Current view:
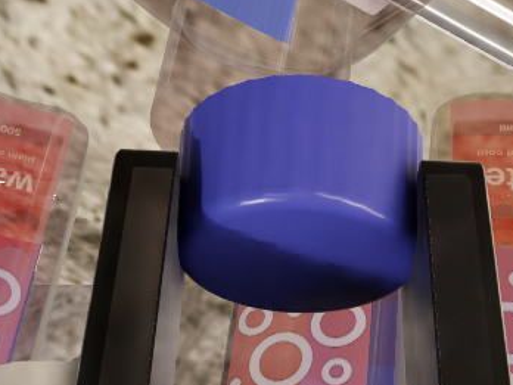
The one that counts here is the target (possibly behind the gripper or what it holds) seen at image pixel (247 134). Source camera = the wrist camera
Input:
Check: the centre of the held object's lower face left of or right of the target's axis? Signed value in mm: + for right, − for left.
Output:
7.1
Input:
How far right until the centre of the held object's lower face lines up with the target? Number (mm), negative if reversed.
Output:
-7.1
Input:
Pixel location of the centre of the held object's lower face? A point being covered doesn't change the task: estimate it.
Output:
(300, 148)
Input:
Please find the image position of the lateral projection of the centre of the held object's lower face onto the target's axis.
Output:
(244, 152)
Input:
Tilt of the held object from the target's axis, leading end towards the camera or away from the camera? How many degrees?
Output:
Towards, 6°
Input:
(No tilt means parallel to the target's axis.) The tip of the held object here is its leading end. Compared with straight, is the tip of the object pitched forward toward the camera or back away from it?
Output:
The tip is pitched forward toward the camera.
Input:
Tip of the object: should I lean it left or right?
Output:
Right.
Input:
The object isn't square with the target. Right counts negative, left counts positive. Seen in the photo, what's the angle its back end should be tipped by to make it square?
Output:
4°
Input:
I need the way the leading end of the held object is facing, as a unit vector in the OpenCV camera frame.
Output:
[0.04, -0.87, 0.49]
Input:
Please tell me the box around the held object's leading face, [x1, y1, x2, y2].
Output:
[180, 74, 423, 210]
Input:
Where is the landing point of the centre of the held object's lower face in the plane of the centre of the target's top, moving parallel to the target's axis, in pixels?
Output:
(303, 130)
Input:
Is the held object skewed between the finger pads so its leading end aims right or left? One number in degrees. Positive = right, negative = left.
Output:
1
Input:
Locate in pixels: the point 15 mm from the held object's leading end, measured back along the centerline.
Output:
(297, 252)
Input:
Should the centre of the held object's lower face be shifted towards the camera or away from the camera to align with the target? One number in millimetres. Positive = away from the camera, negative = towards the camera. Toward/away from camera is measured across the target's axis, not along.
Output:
2.4
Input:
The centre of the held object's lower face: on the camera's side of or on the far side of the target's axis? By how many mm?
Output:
Camera's side, 2.4 mm
